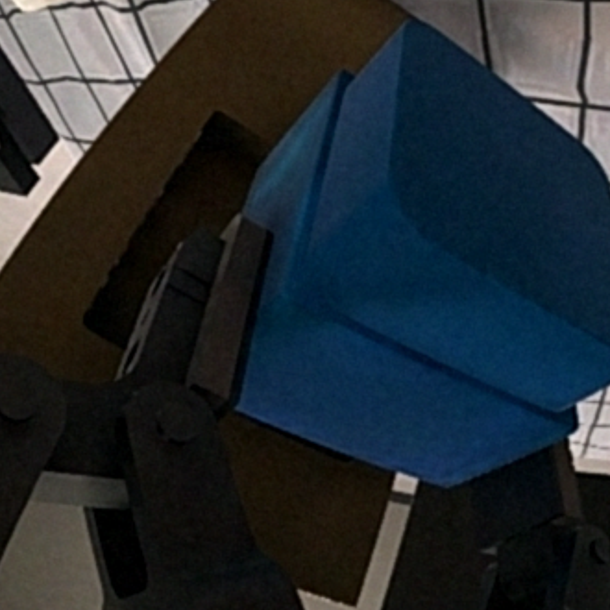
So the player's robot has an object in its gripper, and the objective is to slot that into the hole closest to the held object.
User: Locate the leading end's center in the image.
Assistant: [347, 323]
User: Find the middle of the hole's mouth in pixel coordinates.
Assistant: [274, 277]
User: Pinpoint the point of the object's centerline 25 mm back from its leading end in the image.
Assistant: [417, 269]
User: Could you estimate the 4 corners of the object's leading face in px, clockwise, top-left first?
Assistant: [258, 165], [451, 278], [450, 489], [183, 387]
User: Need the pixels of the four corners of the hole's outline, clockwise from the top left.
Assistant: [216, 108], [421, 238], [350, 465], [78, 323]
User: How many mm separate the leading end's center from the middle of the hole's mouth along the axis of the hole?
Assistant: 10.3 mm
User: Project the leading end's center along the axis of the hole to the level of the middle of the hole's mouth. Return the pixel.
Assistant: [327, 334]
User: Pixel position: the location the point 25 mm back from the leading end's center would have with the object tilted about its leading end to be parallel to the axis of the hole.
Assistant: [406, 289]
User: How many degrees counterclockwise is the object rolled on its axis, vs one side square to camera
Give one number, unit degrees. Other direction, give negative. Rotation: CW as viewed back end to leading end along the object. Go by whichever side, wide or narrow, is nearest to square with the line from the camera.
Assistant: 34.6
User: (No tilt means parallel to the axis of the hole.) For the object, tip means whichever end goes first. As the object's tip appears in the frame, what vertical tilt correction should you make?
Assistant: Tip tilted up
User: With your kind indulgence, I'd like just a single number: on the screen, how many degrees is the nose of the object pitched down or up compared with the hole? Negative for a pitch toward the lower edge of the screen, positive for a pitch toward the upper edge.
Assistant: -11.8°
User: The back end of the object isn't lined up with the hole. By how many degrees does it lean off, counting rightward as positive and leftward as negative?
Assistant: +7.0°
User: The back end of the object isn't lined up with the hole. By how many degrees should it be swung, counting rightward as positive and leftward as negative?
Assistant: -7.0°
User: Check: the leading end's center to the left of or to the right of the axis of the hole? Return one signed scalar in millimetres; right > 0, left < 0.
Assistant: 14.8
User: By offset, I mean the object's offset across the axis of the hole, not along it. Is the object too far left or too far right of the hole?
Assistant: right
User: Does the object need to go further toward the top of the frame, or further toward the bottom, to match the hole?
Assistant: Further toward the top
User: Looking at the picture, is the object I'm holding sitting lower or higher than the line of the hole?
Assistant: lower
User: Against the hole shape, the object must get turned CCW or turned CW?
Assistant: CW
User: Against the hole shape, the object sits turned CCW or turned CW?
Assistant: CCW
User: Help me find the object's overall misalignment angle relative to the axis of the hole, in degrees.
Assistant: 13.8 degrees
